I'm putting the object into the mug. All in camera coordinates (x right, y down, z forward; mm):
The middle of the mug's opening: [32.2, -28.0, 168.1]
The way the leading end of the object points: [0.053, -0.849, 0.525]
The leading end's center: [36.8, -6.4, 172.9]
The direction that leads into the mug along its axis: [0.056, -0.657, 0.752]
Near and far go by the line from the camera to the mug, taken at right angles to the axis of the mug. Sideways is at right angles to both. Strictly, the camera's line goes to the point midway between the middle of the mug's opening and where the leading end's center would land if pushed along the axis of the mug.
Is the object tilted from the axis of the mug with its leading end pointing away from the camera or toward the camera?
Toward
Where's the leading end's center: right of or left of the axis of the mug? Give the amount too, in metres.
0.0001 m right
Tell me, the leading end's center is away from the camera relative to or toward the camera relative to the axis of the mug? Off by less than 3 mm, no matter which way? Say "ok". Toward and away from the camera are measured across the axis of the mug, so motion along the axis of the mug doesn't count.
Away
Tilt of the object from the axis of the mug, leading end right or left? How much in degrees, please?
4 degrees right
